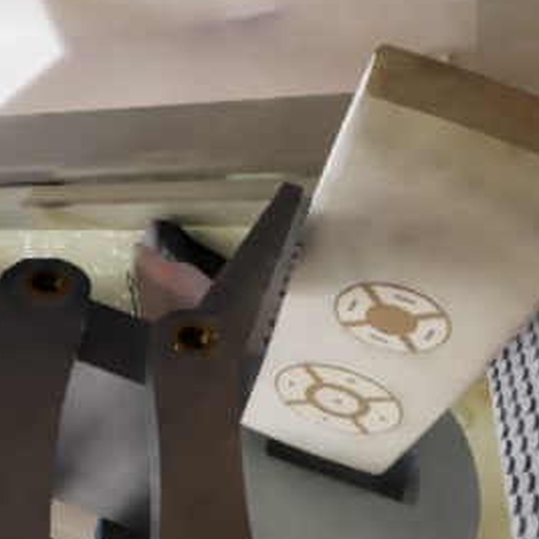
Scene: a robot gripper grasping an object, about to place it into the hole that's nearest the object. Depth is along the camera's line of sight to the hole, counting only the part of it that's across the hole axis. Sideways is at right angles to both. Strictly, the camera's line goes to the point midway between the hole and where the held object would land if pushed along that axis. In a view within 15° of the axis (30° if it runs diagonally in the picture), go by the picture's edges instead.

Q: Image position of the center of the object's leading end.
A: (309, 429)

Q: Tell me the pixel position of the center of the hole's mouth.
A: (344, 455)

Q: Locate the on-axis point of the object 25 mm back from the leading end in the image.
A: (331, 392)

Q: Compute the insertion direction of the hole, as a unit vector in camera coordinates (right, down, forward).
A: [-0.26, 0.79, 0.55]

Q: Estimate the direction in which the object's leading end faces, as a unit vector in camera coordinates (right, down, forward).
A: [-0.26, 0.71, 0.65]

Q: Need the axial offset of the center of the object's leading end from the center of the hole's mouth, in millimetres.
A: 10.0 mm

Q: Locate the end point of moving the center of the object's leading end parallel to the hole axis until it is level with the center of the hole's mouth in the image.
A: (301, 446)

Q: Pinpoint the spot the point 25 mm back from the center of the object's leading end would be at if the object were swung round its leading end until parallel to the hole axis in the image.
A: (331, 382)

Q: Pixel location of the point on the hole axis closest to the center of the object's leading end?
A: (353, 438)

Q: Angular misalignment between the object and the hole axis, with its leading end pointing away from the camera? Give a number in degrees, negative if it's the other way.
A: 6

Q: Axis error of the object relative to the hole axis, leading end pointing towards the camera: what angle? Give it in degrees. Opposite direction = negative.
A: -6

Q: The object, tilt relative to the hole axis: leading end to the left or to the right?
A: Left

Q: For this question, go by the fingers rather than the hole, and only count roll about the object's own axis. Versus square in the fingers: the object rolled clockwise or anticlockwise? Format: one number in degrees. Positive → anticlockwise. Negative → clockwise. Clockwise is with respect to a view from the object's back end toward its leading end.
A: 0
